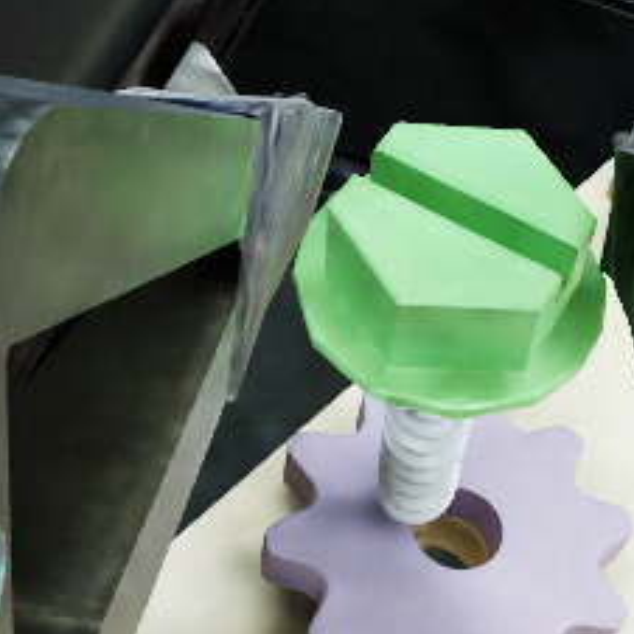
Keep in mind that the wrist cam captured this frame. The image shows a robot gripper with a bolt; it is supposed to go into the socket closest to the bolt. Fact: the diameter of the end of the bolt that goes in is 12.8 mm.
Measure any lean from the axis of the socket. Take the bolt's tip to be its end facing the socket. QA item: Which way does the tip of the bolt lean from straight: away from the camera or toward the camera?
The tip leans 5° away from the camera.
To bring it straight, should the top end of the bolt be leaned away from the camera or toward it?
Lean it 5 degrees away from the camera.
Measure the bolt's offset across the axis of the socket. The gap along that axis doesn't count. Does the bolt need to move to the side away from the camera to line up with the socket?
No
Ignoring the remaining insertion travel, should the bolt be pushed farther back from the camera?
No.
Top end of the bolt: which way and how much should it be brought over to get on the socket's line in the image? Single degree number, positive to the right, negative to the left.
4°
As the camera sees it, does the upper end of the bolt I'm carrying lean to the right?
No
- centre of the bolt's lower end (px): (414, 491)
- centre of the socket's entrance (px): (457, 527)
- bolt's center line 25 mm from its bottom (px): (431, 398)
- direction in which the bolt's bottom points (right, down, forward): [-0.13, 0.53, 0.84]
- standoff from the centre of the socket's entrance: 2.9 mm
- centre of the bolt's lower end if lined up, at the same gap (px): (462, 517)
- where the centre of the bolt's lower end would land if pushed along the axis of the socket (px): (411, 501)
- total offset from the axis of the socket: 7.7 mm
